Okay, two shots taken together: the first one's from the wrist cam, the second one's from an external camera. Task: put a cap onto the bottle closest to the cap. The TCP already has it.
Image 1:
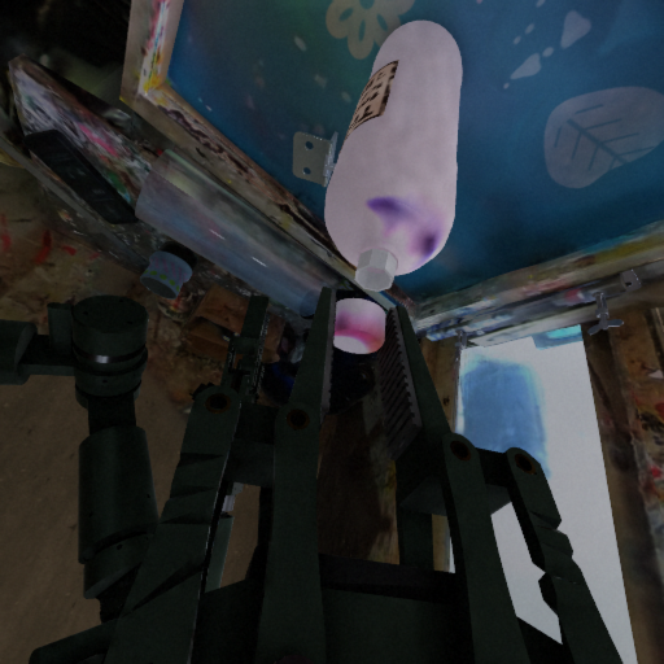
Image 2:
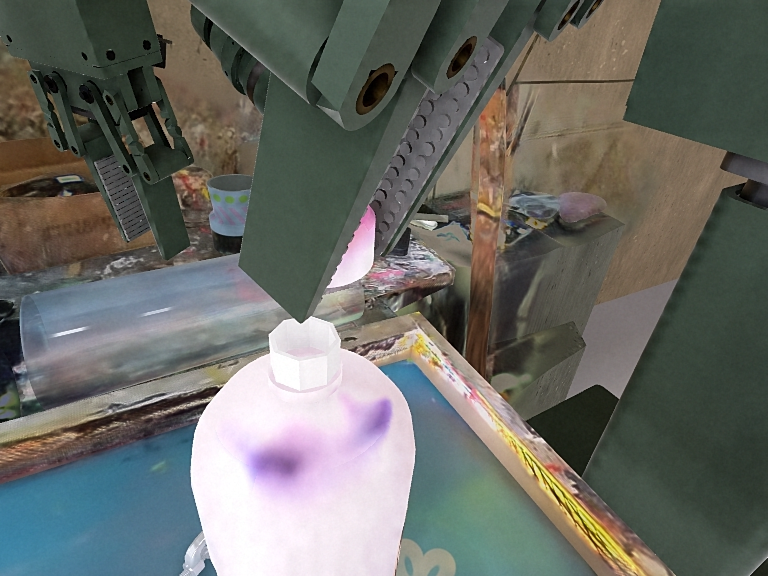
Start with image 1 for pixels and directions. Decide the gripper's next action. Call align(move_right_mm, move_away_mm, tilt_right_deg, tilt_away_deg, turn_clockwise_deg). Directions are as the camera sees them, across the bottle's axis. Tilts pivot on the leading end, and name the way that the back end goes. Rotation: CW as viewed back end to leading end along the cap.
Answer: align(3.6, 5.3, -6, 1, 0)
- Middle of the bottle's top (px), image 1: [373, 279]
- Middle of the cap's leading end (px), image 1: [358, 314]
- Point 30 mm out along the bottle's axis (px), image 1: [363, 324]
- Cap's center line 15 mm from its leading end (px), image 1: [355, 340]
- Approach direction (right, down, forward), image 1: [0.24, -0.85, 0.46]
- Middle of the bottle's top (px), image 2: [304, 336]
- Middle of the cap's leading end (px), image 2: [325, 259]
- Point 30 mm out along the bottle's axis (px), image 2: [302, 254]
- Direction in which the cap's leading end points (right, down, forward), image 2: [-0.05, 0.78, 0.63]
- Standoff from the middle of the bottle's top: 28 mm
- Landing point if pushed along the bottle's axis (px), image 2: [325, 335]
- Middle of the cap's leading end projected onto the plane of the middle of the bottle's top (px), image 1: [368, 271]
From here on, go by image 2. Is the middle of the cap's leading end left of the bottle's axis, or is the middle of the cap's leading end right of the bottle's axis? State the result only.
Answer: Right
